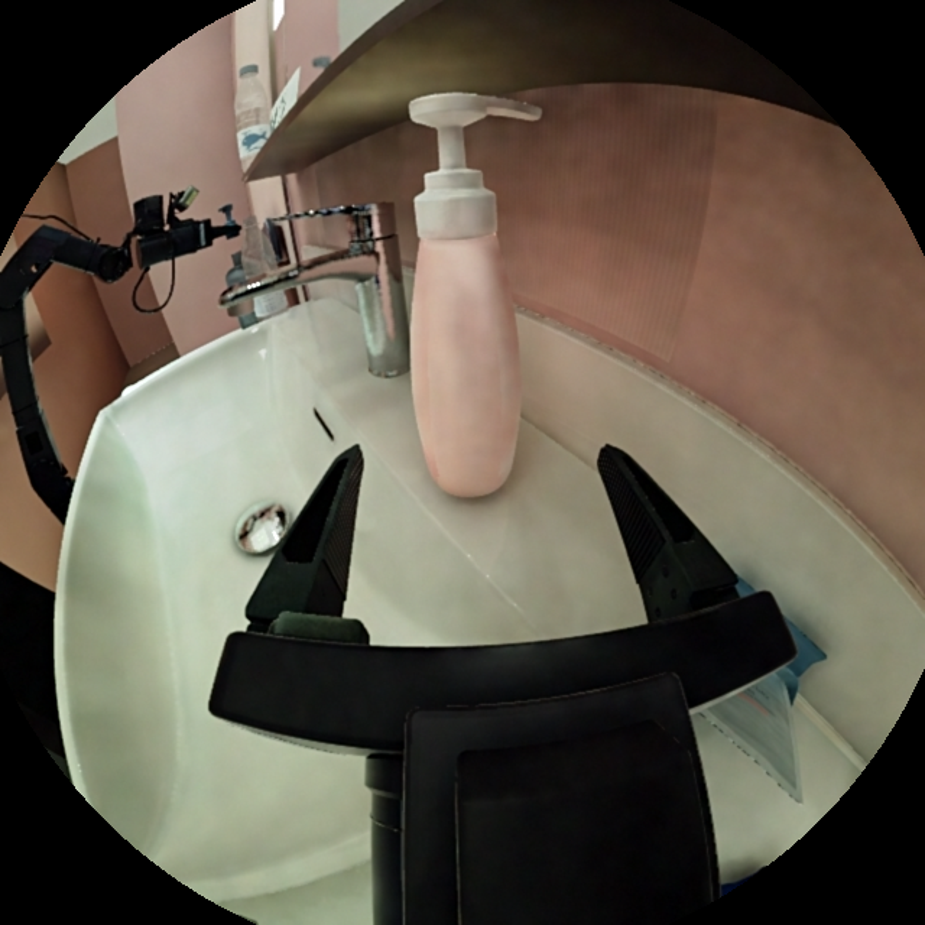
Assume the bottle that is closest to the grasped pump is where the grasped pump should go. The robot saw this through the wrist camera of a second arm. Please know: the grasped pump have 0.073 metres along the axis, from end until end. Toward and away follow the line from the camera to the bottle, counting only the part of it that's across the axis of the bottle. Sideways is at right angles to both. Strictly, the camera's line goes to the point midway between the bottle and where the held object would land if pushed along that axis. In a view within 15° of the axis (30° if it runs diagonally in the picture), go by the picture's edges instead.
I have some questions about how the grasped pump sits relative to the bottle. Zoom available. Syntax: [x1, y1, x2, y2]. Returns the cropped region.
[180, 170, 330, 320]
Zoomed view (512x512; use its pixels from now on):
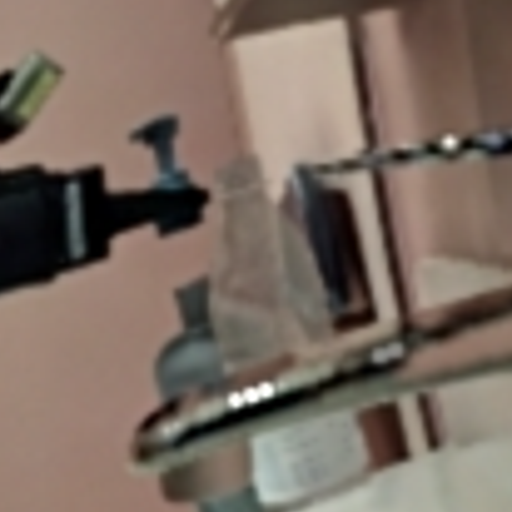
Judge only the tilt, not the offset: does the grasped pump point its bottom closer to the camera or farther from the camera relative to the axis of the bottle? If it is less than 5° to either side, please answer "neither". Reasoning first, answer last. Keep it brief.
If it were straight, the grasped pump would be seen about 88° from end-on
It's seen about 88° from end-on
Its upper end leans 88 - 88 = 0°
Answer: neither
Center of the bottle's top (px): (191, 282)
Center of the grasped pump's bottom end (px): (181, 230)
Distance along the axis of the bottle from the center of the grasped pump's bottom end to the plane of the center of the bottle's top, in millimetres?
Can't tell exactly from this far: probably 0 to 53 mm. A closer look would settle it.
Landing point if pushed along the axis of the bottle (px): (194, 280)
